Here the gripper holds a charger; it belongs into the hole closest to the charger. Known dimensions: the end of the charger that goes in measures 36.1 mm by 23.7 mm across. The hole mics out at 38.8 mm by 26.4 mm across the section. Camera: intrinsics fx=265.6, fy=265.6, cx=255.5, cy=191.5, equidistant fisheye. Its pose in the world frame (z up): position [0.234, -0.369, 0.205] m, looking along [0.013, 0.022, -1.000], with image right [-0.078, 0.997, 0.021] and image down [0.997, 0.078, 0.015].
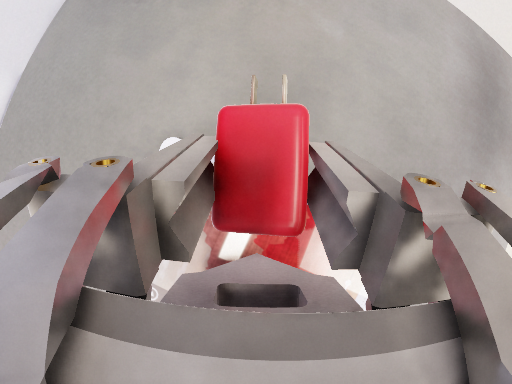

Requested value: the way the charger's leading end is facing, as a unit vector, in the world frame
[1.00, 0.04, 0.00]
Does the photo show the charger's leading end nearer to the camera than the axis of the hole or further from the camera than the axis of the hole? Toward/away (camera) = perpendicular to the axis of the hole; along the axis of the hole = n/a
Nearer
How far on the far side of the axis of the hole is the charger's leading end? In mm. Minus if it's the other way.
-4
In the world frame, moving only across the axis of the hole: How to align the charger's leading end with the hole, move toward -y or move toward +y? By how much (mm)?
1 mm +y
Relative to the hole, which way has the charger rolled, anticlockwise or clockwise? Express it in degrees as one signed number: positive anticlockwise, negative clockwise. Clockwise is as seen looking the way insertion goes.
-13
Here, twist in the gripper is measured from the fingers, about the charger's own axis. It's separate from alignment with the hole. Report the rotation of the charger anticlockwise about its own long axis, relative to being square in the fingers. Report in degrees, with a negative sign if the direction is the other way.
-12
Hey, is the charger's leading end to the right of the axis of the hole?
No
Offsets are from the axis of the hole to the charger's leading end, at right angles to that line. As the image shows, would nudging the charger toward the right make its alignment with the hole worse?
No
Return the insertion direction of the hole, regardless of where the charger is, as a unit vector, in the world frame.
[1.00, 0.05, 0.00]
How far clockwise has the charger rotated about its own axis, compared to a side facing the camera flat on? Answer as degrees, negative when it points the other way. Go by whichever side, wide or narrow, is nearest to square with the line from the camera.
11
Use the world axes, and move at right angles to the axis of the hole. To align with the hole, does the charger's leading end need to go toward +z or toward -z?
-z
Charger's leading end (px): (259, 231)
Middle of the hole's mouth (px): (259, 294)
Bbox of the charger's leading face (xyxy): [210, 225, 303, 239]
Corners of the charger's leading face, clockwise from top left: (210, 232), (228, 225), (303, 230), (300, 239)
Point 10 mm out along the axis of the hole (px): (260, 273)
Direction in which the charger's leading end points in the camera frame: [-0.04, 1.00, 0.02]
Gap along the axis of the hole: 29 mm
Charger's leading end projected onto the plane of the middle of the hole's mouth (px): (257, 297)
